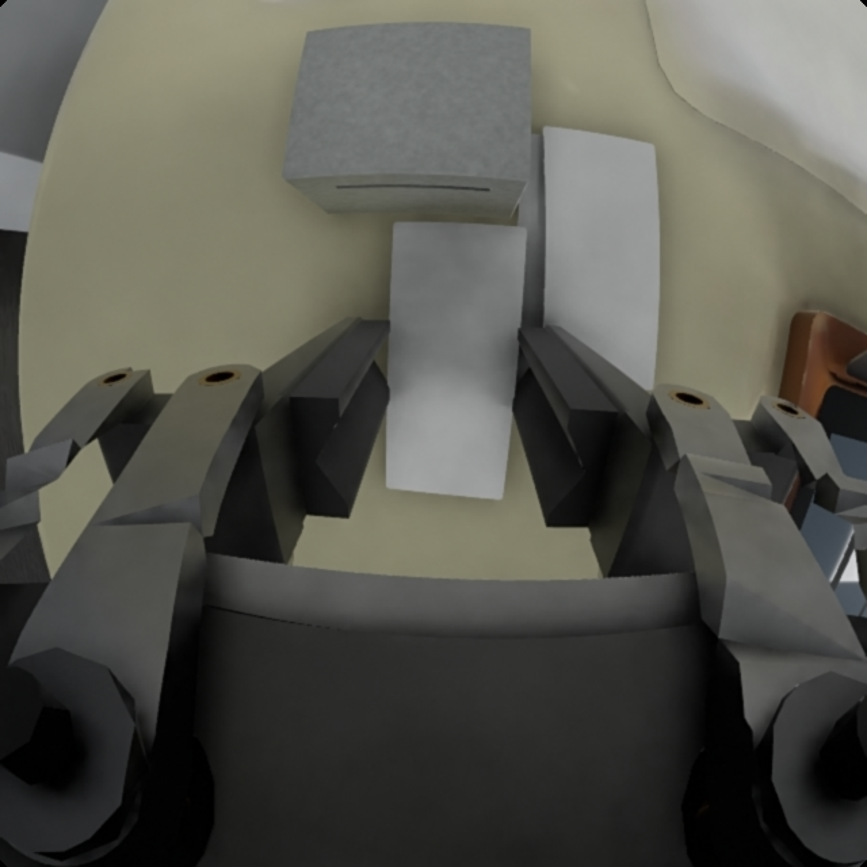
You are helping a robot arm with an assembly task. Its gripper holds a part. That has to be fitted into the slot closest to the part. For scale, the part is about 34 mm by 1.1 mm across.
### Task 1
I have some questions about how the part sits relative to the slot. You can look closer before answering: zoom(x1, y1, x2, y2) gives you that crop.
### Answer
zoom(170, 130, 600, 560)
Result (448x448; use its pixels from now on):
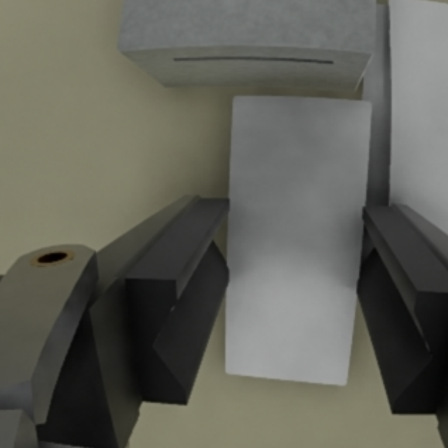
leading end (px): (301, 97)
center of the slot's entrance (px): (251, 58)
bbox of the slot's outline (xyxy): [171, 58, 334, 64]
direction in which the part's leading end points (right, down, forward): [0.05, -0.95, -0.31]
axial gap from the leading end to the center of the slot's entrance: 0.48 cm
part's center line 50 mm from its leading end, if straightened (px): (289, 296)
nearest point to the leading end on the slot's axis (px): (250, 79)
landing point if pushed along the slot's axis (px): (303, 79)
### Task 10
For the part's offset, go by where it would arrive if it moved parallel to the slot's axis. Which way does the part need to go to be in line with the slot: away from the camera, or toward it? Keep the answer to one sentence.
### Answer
It needs to go toward the camera.
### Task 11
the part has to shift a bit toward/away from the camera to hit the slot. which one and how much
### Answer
toward, 14.0 mm
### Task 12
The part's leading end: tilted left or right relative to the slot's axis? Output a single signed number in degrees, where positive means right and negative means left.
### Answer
-0.7
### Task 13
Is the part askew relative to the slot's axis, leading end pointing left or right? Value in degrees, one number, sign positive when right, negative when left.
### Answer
-0.7
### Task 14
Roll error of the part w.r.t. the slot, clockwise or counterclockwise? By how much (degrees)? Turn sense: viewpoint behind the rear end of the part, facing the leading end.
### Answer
counterclockwise, 4.1°
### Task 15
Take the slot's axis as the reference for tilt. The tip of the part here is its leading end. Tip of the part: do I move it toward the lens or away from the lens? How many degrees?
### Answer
Away from the lens, 3.3°
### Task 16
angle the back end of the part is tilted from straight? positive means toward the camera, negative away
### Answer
-3.3°
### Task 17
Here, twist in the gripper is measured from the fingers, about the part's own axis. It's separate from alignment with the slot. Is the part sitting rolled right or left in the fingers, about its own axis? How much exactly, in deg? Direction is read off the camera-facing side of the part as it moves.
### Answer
left, 5.7°
